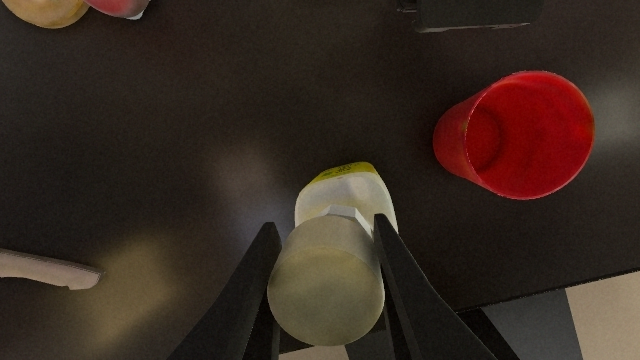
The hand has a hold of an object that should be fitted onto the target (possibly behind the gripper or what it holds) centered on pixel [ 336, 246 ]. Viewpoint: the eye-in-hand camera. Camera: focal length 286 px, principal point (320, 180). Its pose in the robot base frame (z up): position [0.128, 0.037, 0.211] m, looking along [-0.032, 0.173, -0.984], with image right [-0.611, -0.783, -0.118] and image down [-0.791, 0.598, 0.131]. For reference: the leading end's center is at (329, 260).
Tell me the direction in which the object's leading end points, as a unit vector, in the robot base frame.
[0.12, -0.06, -0.99]

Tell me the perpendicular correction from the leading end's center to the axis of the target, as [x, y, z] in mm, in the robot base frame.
[-1.6, -1.1, 0.0]

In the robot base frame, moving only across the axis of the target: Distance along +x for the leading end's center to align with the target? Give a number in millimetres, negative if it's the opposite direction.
-1.6

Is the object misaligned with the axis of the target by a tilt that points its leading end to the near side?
Yes

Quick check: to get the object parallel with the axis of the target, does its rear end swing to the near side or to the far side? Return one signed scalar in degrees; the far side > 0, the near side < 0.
-7

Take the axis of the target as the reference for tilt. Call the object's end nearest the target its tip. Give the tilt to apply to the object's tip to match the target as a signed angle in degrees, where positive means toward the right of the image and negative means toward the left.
+3°

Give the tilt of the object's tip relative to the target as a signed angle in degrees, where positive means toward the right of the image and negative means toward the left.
-3°

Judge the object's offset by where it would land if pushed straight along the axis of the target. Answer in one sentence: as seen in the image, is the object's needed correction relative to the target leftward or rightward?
Its needed correction is rightward.

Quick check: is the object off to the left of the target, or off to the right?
It's off to the left.

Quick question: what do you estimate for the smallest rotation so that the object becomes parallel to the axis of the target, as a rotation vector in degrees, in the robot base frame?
[3, 7, 0]

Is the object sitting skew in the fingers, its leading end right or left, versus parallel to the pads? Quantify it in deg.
2° right
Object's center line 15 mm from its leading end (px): (326, 287)
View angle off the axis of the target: 21°
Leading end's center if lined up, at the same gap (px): (334, 262)
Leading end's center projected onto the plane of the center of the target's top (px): (332, 245)
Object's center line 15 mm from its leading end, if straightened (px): (324, 281)
